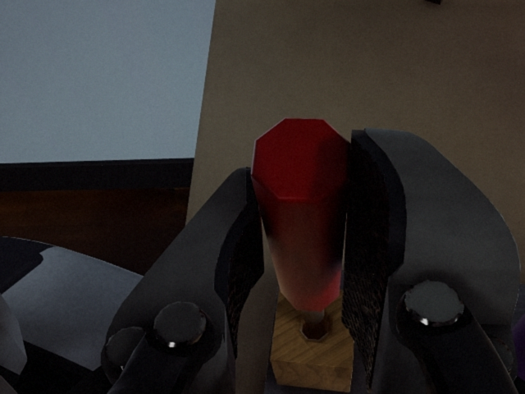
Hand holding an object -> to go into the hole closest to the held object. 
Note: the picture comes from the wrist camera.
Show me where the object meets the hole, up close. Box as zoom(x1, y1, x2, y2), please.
zoom(260, 240, 380, 360)
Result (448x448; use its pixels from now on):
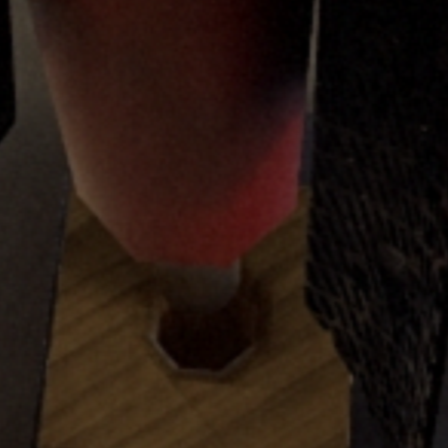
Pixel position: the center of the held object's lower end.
[197, 274]
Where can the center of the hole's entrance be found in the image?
[202, 314]
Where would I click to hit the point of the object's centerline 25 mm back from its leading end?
[192, 208]
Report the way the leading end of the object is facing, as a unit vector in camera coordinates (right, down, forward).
[0.10, 0.43, 0.90]
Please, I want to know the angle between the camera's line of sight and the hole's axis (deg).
20°
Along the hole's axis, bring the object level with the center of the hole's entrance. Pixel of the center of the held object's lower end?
[197, 278]
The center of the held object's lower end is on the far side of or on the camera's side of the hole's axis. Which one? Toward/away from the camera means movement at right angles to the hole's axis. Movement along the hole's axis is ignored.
far side
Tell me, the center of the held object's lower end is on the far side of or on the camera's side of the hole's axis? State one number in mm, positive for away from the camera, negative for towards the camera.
4
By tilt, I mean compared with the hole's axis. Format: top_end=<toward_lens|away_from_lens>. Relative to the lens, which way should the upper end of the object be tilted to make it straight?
top_end=away_from_lens
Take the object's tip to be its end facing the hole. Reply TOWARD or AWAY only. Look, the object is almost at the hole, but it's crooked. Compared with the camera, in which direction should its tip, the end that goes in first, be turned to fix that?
TOWARD
